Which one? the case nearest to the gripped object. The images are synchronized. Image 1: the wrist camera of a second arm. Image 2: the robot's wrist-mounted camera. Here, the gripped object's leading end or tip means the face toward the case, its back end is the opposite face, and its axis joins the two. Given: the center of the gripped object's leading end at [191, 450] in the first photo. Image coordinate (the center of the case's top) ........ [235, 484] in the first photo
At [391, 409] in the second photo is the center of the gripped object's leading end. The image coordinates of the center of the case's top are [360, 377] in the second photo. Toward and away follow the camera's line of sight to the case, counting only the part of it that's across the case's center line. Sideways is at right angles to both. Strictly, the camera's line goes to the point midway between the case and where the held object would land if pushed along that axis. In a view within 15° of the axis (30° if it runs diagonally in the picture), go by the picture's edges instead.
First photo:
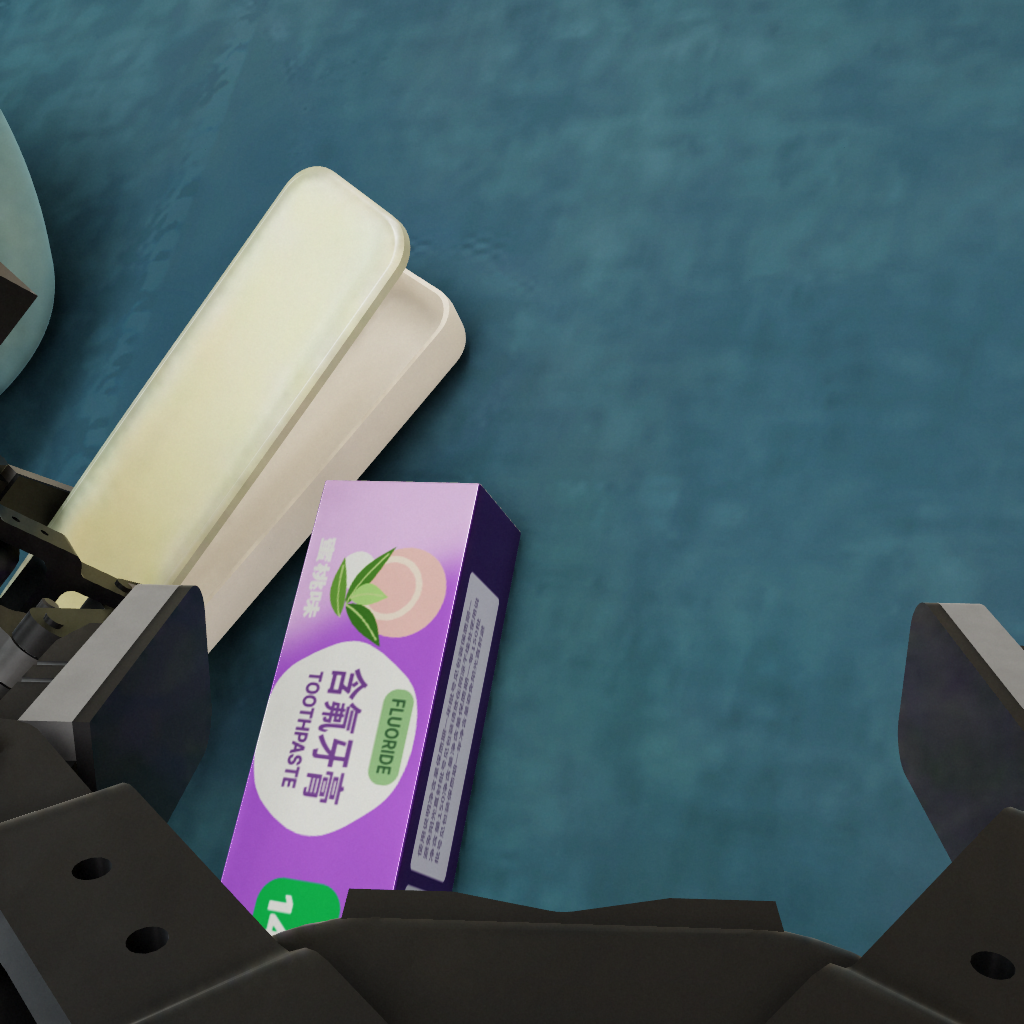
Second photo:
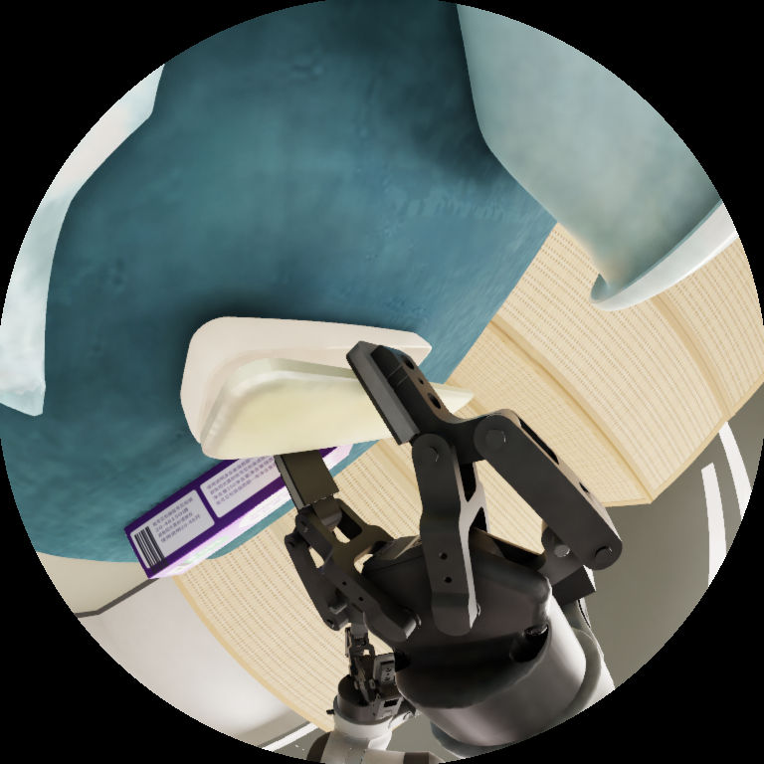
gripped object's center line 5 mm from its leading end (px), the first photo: [182, 447]
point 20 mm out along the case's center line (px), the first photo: [203, 458]
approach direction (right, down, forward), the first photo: [0.33, 0.41, 0.85]
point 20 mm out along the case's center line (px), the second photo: [383, 401]
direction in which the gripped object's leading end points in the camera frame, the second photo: [-0.47, -0.79, 0.39]
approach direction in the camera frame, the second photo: [-0.67, -0.69, 0.27]
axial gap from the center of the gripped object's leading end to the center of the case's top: 26.5 mm
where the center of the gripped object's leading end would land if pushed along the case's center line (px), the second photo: [360, 377]
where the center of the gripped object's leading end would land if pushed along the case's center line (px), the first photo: [234, 485]
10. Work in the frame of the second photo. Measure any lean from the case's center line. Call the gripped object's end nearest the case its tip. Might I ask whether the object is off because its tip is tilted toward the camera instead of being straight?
No
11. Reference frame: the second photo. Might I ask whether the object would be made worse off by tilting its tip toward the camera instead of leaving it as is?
No
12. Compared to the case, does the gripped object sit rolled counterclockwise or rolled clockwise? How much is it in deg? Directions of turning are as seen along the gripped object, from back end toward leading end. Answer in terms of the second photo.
clockwise, 2.9°
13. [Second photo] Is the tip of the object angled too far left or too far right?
Too far right
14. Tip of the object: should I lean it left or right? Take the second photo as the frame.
Left.
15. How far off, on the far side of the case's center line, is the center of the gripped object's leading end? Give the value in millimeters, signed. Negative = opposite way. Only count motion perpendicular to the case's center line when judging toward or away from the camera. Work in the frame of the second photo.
-0.3
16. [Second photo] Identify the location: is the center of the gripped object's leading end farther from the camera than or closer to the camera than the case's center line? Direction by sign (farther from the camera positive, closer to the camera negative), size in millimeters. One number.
-0.3
